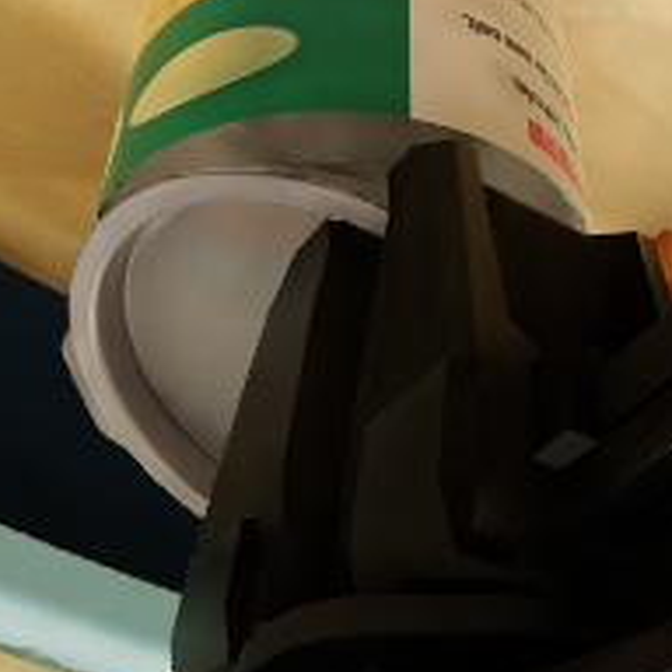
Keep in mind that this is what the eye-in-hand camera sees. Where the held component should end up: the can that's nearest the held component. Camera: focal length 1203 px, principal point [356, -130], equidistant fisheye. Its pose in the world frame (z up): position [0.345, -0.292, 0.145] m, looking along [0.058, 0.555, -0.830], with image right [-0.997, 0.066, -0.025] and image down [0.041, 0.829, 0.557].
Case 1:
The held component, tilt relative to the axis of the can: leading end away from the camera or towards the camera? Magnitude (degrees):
Away, 15°
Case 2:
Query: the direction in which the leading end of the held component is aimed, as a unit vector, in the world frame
[-0.31, 0.27, -0.91]
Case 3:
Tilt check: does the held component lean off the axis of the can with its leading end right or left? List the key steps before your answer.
Leading end at [334, 360]
10 mm back along its center line: [304, 412]
If it were straight, that would be at [331, 429]
The difference has a component of 28.3 px left
At about 8.53 px/mm, that's 28.3 / 8.53 = 3.3 mm
Its back end leans asin(3.3 / 10) = 19° that way, so its leading end points right
Answer: Right
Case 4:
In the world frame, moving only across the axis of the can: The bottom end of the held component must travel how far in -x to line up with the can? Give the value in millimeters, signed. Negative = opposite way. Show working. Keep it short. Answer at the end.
Move right ≈ 0.5 mm, along [-0.99, 0.10, 0.00]
Move away from the camera ≈ -1.0 mm, along [0.10, 0.99, 0.00]
x: 0.5 × -0.99 + -1.0 × 0.1 = -0.6 mm
Answer: 0.6
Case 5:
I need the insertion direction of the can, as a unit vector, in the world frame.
[0.00, 0.00, -1.00]
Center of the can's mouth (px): [342, 274]
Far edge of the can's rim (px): [336, 397]
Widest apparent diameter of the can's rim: 480 px
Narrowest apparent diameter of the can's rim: 287 px
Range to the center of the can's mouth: 15.8 cm
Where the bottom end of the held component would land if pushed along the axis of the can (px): [338, 279]
